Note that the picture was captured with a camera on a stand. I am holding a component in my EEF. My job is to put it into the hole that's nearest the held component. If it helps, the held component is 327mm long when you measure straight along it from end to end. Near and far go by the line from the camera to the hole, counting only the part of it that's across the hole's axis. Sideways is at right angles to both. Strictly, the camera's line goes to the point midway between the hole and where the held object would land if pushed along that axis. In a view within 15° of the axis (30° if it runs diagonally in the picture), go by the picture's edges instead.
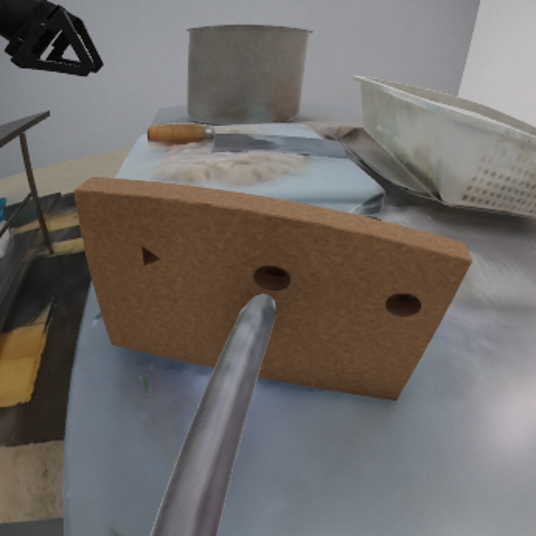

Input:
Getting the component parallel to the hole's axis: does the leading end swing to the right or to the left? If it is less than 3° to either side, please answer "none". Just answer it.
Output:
none
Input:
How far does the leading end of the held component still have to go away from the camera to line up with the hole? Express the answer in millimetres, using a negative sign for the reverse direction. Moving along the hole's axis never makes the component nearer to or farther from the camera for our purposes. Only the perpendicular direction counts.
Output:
-0.6
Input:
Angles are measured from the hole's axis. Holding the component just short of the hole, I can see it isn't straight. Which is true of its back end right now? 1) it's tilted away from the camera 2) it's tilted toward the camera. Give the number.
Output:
2
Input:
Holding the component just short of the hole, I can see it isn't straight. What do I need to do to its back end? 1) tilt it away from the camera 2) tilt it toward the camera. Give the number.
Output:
1
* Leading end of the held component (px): (265, 297)
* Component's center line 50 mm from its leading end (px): (235, 378)
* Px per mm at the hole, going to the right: 2.1
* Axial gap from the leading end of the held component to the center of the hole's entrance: 13.6 mm
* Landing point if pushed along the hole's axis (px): (271, 279)
